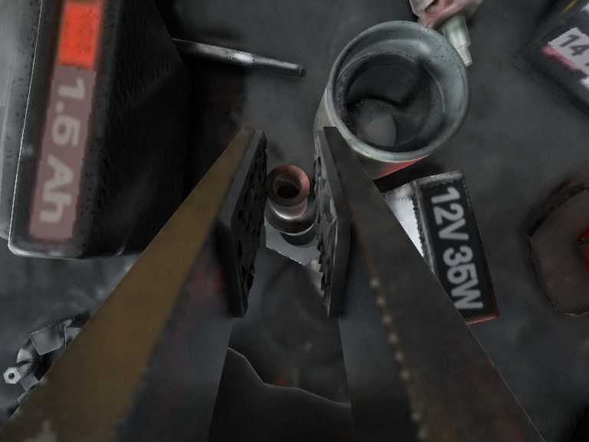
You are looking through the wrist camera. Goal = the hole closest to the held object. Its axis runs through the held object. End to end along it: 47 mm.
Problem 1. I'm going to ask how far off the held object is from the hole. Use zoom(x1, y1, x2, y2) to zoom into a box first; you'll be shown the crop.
zoom(250, 160, 360, 270)
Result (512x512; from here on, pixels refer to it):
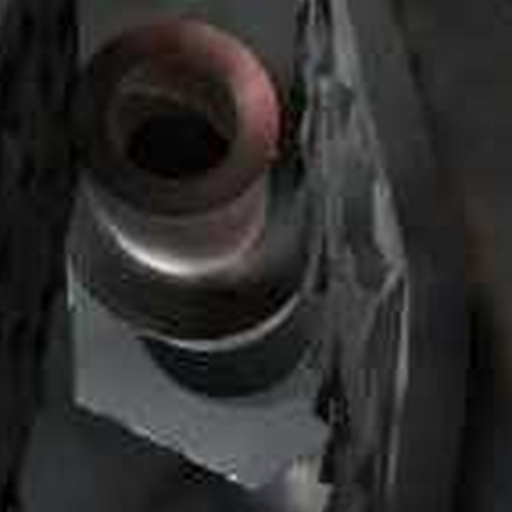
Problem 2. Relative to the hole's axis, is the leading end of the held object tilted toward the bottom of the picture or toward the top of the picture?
down
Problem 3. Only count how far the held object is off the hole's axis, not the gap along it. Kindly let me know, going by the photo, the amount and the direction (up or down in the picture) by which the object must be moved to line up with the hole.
Down, 3.6 mm
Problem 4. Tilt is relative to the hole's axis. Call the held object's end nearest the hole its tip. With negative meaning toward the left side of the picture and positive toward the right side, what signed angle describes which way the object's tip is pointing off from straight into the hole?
+6°
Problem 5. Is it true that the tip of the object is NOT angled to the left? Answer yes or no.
yes
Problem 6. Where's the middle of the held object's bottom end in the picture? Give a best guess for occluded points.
(208, 249)
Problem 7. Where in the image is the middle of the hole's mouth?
(244, 290)
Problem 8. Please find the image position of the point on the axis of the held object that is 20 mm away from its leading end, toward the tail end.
(196, 208)
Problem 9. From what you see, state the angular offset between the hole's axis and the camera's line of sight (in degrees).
6
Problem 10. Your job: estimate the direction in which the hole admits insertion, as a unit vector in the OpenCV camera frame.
[-0.06, 0.05, 1.00]
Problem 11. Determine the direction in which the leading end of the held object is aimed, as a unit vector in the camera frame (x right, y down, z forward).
[0.05, 0.14, 0.99]
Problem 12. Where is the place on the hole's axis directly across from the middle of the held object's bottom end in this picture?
(251, 286)
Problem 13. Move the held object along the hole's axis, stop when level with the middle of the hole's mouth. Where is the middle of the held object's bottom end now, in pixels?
(203, 255)
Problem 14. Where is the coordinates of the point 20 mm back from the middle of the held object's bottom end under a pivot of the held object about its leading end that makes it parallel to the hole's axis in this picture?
(223, 231)
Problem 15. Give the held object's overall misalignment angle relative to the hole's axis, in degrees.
8
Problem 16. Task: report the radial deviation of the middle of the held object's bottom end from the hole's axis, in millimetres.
5.5
